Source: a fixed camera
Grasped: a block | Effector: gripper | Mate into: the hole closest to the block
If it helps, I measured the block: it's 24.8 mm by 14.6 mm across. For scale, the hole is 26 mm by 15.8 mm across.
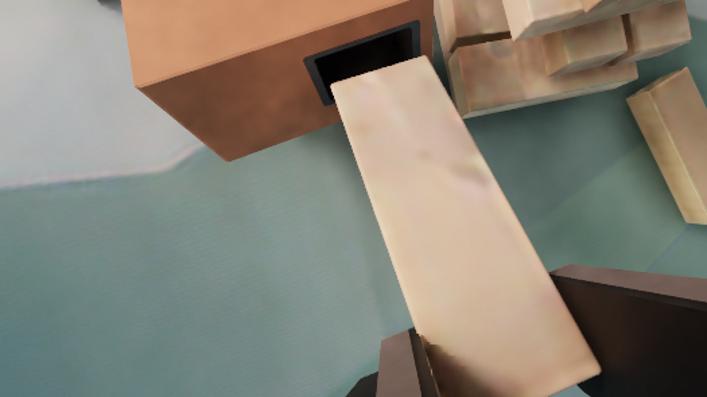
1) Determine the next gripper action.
Tilt the block's rear end 6.0° to the far side, pivoting on its leading end. Move the block 1 mm left. Then push it straight in.
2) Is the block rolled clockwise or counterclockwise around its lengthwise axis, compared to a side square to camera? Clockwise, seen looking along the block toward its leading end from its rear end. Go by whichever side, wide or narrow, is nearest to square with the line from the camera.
clockwise
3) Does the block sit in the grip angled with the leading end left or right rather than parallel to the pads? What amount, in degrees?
0.0°
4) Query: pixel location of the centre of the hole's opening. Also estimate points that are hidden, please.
(368,66)
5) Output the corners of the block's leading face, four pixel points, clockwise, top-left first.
(328,82), (426,53), (427,96), (344,123)
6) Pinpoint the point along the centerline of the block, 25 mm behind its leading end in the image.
(416,165)
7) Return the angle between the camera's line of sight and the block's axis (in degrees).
45.2
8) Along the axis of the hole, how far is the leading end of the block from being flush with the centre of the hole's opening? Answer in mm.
9 mm
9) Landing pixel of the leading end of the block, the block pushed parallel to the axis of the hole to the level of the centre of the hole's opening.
(370,64)
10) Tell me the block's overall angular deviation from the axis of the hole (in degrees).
6.1
